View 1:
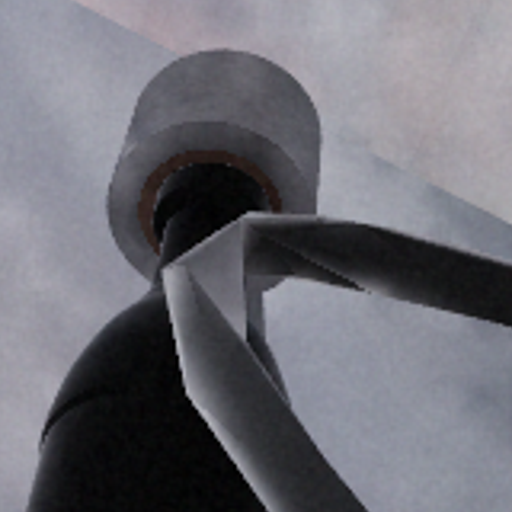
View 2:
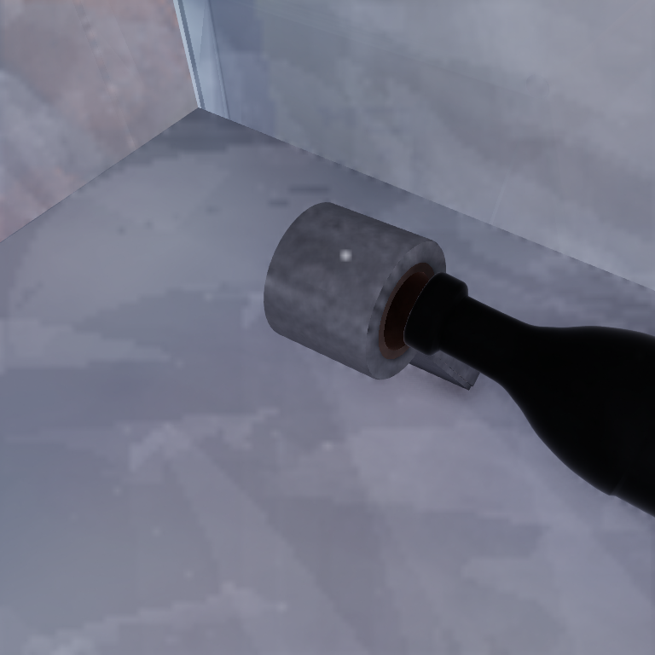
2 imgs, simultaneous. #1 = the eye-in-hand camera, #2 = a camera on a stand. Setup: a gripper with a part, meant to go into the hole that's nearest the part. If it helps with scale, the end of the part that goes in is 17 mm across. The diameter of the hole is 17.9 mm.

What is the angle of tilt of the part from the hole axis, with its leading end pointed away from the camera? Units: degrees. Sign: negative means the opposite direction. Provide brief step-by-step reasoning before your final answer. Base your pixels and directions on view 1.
Leading end at (214, 202)
50 mm back along its center line: (166, 469)
If it were straight, that would be at (174, 402)
The difference has a component of 73.8 px further from the camera
At about 6.73 px/mm, that's 73.8 / 6.73 = 11.0 mm
Its back end leans asin(11.0 / 50) = 13° that way, so its leading end points nearer to the camera
=> -13
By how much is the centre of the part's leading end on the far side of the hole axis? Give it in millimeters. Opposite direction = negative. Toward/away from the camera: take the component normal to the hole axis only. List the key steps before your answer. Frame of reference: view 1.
View 1: leading end at (214, 202), hole at (210, 214)
View 2: leading end at (421, 306), hole at (407, 311)
Let g be the gap along the axis, d the offset away from view 1's camera, and s the offset to the right in view 1
s ≈ 0.2 mm
In view 1 it looks -1.9 mm out along the axis: 0.49 g + 0.87 d = -1.9
In view 2 it looks 2.2 mm out along the axis: 0.91 g + 0.38 d + 0.17 s = 2.2
Solving: g = 4.3 mm, d = -4.6 mm
=> -4.6
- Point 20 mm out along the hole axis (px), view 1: (196, 283)
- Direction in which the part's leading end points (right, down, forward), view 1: [0.14, -0.59, 0.80]
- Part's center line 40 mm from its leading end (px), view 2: (599, 397)
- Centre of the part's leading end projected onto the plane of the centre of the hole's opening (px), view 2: (403, 299)
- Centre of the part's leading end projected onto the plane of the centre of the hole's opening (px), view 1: (216, 189)
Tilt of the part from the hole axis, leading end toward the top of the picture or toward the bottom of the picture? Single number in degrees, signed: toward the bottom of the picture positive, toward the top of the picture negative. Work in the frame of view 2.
-5
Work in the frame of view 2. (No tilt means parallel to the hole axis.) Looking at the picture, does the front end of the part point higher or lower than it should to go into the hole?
higher
